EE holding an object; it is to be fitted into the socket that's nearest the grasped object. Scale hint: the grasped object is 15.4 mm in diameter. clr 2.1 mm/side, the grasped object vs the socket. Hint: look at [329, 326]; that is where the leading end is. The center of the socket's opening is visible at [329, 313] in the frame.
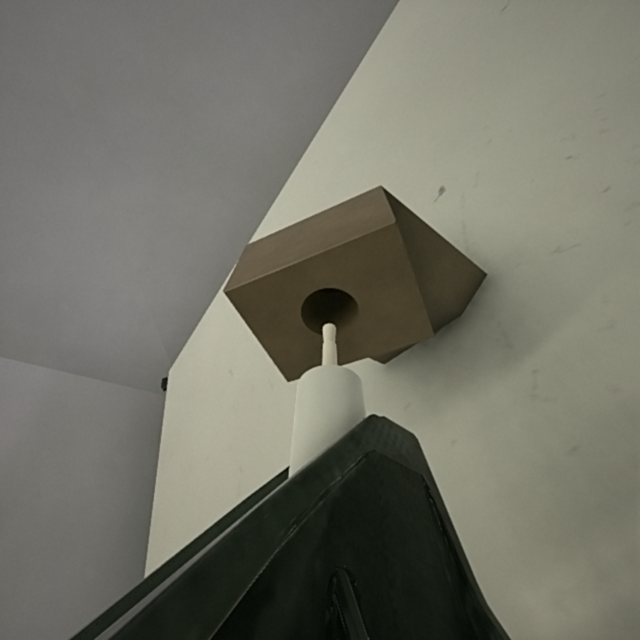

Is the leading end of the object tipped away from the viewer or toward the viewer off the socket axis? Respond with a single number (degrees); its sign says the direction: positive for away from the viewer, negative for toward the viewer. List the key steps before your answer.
If it were straight, the object would be seen about 37° from end-on
It's seen about 36° from end-on
Its back end leans 37 - 36 = 1° toward the viewer, so its leading end points away from the viewer
=> 1

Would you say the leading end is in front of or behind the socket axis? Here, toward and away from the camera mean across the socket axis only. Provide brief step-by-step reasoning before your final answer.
Leading end at [329, 326], socket at [329, 313]
Gap along the axis ≈ 14.3 mm
Pushed straight in, it lands at [329, 300]
Its miss has a component of 12.7 px toward the viewer
Scale that way ≈ 2.52 px/mm
Offset = 12.7 / 2.52 = 5.0 mm
=> in front

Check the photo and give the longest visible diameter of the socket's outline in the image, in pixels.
58 px

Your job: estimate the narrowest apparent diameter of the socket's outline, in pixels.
48 px

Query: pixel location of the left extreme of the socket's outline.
[300, 312]

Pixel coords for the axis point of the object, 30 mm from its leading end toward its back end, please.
[330, 406]

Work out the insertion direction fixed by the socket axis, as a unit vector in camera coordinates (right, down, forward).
[0.03, -0.58, 0.81]

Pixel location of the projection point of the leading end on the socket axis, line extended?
[329, 340]
